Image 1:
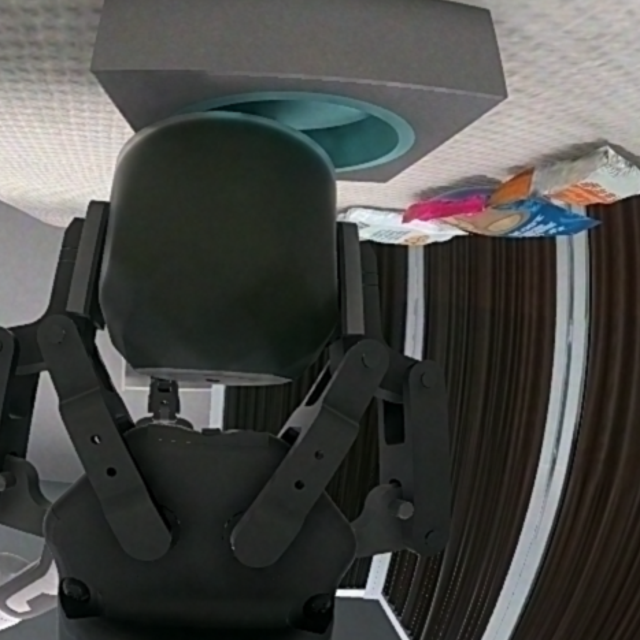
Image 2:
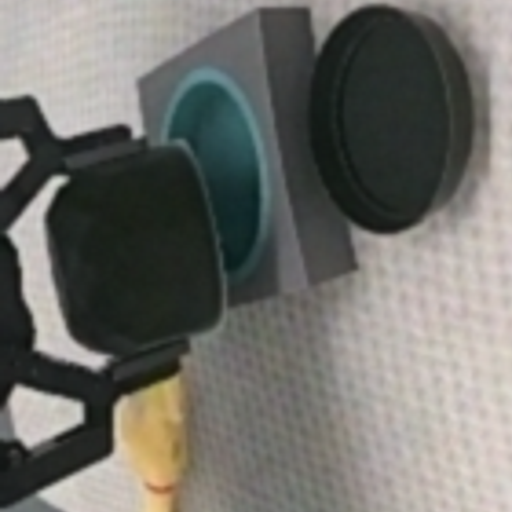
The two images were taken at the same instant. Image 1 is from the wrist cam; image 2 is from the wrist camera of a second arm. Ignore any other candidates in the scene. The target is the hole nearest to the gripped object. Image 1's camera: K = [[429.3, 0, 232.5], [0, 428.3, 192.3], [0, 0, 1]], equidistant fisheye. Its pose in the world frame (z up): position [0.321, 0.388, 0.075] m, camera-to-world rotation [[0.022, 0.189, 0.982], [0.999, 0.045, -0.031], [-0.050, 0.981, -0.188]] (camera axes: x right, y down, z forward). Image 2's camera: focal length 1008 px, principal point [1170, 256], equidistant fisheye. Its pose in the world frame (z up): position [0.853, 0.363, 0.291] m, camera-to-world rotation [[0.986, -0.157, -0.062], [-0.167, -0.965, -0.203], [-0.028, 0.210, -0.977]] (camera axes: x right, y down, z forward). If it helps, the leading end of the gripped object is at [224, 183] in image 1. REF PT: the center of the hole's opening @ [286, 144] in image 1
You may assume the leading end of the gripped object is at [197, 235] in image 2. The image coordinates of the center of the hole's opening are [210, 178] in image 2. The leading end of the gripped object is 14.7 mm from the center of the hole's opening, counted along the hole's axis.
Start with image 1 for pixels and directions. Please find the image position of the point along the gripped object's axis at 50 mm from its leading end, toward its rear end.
[216, 327]
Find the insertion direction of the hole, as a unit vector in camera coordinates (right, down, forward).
[0.05, -0.98, 0.19]
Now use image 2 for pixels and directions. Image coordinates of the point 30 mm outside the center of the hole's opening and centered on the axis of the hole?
[155, 191]
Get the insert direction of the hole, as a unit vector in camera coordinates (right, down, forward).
[0.03, -0.21, 0.98]
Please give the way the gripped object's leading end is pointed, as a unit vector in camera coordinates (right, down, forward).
[0.35, -0.24, 0.90]
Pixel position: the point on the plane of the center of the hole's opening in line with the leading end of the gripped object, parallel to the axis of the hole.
[223, 228]
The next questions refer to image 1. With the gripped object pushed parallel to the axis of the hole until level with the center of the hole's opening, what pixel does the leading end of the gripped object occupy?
[226, 143]
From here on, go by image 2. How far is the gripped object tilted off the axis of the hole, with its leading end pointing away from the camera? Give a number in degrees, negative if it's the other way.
-19
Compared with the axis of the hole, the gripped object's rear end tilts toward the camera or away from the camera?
Away
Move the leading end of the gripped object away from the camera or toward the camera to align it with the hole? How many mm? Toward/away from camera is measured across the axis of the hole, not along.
Away, 3.8 mm
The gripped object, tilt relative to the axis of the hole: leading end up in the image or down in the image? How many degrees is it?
0 deg
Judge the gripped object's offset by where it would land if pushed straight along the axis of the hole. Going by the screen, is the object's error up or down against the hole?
The error is down on the screen.
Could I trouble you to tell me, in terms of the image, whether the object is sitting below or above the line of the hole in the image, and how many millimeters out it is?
Below, 20.8 mm
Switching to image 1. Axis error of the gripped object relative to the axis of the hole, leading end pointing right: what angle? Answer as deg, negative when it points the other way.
-1
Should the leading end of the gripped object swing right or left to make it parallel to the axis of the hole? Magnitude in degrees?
Right, 1 deg
